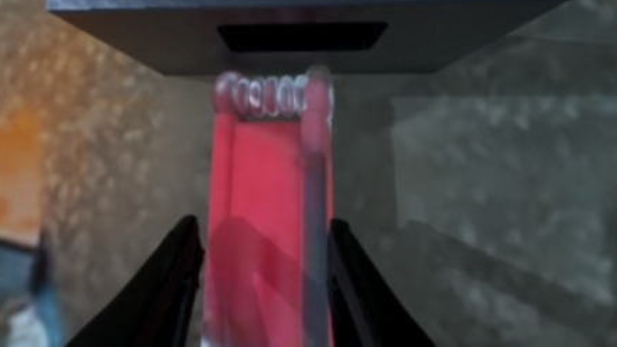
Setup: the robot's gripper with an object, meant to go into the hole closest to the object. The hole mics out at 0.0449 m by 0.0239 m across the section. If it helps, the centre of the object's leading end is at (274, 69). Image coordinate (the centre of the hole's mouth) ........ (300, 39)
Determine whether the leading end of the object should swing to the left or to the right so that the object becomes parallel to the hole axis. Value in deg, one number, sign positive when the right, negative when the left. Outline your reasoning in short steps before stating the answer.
Leading end at (274, 69)
50 mm back along its center line: (271, 208)
If it were straight, that would be at (273, 207)
The difference has a component of 2.1 px to the left
At about 2.85 px/mm, that's 2.1 / 2.85 = 0.7 mm
Its rear end leans asin(0.7 / 50) = 1° that way, so its leading end points to the right
Answer: -1

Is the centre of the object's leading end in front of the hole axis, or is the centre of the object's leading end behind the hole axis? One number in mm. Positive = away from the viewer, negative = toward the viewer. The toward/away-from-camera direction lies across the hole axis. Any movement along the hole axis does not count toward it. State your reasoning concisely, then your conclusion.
Leading end at (274, 69), hole at (300, 39)
Gap along the axis ≈ 1.8 mm
Pushed straight in, it lands at (274, 64)
Its miss has a component of 25.0 px away from the viewer
Scale that way ≈ 0.88 px/mm
Offset = 25.0 / 0.88 = 28.4 mm
Answer: +28.4

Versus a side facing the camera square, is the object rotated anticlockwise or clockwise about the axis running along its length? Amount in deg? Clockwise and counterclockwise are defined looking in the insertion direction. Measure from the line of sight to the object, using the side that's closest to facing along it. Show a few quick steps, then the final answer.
Across its leading end, its midline runs from (225, 72) to (329, 65)
Square to the camera, that would run from (220, 68) to (328, 70)
So it's rolled about 18° anticlockwise
Answer: Anticlockwise, 18 degrees

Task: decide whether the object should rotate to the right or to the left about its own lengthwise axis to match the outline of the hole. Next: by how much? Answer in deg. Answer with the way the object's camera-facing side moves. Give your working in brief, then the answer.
Across its leading end, its midline runs from (225, 72) to (329, 65)
Matched to the hole, that would run from (220, 69) to (329, 69)
So it's rolled about 14° to the left
Answer: Right, 14 degrees

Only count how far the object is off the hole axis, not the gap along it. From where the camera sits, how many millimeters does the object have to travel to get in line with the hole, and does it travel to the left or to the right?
8.4 mm, to the right

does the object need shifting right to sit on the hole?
yes

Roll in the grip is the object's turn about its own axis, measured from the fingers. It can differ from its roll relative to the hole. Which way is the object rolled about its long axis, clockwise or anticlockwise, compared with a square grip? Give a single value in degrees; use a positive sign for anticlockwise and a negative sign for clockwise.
+18

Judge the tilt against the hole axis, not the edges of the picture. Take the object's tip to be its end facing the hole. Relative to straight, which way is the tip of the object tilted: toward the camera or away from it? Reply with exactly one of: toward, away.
away

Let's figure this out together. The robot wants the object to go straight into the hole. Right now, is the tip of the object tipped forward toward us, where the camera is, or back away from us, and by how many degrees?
Back away from us, 2 degrees.

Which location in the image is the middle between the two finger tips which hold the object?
(263, 231)

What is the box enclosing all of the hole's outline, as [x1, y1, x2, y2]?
[213, 21, 391, 52]

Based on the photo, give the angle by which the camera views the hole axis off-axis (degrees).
70 degrees

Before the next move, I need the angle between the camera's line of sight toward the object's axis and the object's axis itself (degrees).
74 degrees
